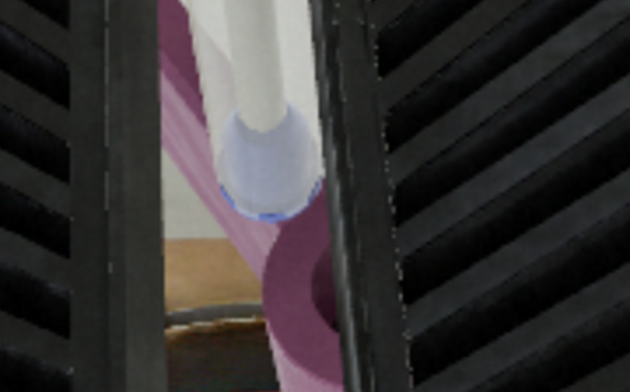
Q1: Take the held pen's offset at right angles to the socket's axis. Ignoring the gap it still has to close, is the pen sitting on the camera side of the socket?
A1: No
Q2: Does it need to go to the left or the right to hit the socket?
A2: right
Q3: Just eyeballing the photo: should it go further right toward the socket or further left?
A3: It should go further right.
